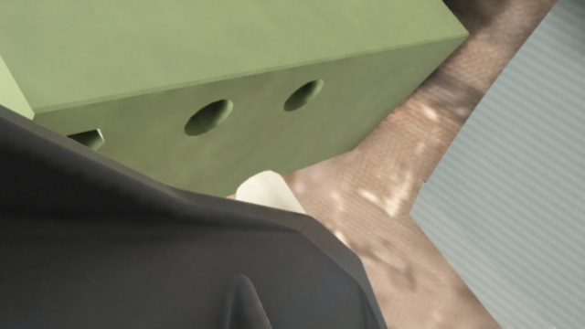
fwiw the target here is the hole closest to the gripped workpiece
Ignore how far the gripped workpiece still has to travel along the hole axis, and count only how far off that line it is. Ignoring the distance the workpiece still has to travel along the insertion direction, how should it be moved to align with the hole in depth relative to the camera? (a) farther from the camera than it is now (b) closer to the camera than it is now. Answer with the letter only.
b

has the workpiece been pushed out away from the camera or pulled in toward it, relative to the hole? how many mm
pushed out away from the camera, 2 mm

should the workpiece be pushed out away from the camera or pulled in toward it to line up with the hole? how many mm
pulled in toward the camera, 2 mm
